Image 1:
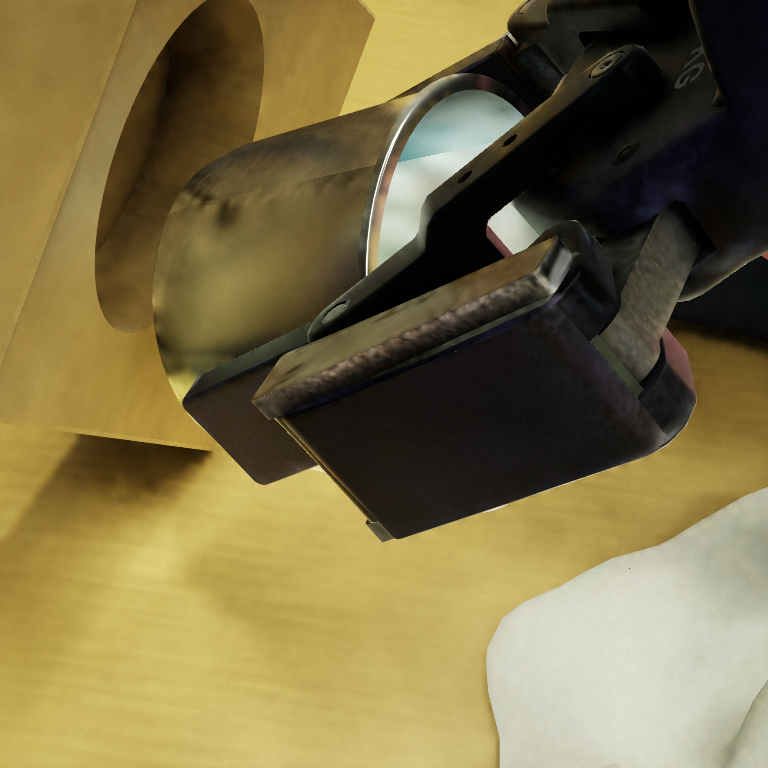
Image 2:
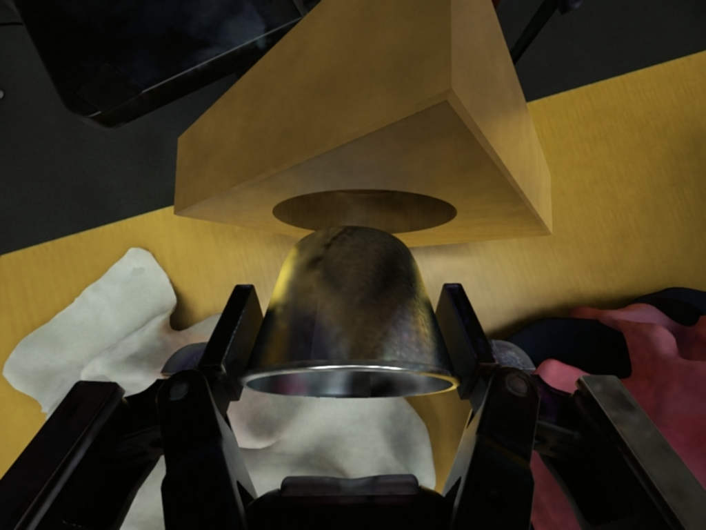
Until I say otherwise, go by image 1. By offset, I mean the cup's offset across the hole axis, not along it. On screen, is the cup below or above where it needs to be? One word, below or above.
below
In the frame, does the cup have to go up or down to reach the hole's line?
It has to go up in the frame.
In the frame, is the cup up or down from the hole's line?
It's down from the line in the frame.
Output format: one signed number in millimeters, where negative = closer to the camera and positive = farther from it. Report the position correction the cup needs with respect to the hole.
-15.6
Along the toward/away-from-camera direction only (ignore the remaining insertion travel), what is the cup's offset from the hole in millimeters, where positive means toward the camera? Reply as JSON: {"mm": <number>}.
{"mm": -15.6}
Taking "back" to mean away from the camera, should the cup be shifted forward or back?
forward
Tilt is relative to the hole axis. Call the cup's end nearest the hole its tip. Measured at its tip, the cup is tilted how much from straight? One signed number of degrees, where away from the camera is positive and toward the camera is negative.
+20°
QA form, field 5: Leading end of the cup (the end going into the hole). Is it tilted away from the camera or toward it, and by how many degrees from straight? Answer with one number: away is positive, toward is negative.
20°
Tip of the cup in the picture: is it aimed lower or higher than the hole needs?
lower
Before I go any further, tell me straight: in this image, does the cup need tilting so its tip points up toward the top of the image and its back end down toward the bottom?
Yes
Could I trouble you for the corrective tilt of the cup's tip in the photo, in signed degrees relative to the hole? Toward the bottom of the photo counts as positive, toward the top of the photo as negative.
-18°
